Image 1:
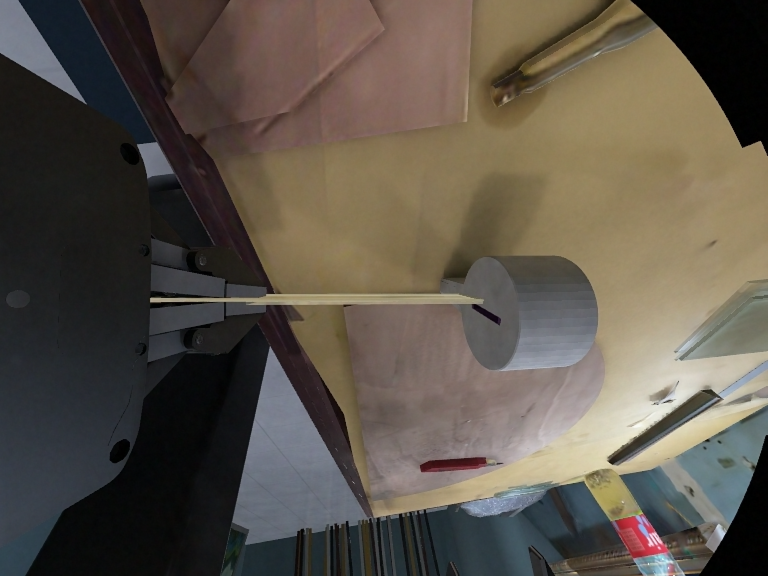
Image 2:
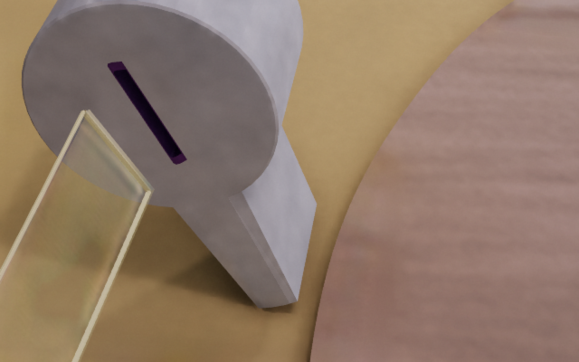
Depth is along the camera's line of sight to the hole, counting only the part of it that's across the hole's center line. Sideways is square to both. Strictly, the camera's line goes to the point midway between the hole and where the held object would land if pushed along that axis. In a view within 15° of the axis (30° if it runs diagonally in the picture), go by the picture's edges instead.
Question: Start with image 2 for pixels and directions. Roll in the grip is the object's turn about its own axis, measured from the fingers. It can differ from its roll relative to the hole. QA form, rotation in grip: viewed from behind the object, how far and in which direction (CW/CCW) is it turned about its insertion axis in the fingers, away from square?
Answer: 8° CW
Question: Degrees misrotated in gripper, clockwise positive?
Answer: +8°
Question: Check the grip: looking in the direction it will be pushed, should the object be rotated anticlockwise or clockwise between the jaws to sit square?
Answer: It should be rotated anticlockwise between the jaws.
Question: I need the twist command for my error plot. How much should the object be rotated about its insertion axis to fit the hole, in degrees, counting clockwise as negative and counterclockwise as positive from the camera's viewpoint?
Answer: -7°
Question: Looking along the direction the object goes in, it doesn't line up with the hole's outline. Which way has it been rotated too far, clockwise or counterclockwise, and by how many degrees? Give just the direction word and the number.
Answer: counterclockwise 7
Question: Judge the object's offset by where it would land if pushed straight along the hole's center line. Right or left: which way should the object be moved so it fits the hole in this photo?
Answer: right
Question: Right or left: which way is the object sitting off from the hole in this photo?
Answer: left
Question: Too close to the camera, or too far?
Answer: Too far.
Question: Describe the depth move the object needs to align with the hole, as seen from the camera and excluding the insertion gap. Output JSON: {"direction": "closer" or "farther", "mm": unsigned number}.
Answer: {"direction": "closer", "mm": 8.2}
